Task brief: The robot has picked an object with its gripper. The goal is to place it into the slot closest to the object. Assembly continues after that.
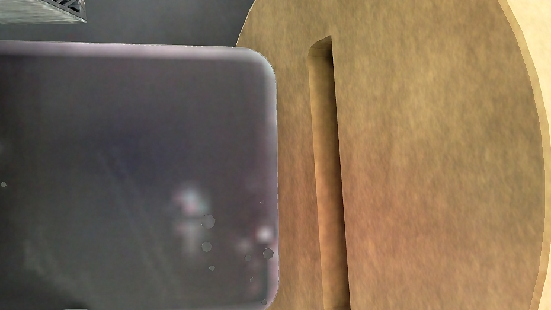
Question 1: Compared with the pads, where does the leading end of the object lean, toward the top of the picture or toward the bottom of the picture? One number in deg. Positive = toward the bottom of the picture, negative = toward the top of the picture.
0

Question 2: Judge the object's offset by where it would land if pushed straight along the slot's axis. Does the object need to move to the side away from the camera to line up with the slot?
No

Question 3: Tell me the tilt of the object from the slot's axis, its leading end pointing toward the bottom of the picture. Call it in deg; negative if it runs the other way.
0

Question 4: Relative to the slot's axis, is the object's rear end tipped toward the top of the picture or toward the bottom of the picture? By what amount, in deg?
0 deg

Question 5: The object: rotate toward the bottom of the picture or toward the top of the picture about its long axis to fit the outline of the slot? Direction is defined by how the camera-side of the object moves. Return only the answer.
Up

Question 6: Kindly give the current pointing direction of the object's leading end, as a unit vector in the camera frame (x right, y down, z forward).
[0.97, -0.01, 0.26]

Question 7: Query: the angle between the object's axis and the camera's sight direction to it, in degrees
77

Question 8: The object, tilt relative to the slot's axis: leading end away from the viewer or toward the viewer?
Toward

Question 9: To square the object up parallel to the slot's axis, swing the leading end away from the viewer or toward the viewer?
Away

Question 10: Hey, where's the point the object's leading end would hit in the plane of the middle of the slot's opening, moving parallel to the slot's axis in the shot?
(310, 180)

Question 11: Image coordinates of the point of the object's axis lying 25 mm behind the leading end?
(191, 183)

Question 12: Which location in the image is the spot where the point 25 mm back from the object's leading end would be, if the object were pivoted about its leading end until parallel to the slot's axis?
(198, 183)

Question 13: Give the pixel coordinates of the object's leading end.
(275, 181)

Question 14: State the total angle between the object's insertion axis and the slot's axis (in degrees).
18
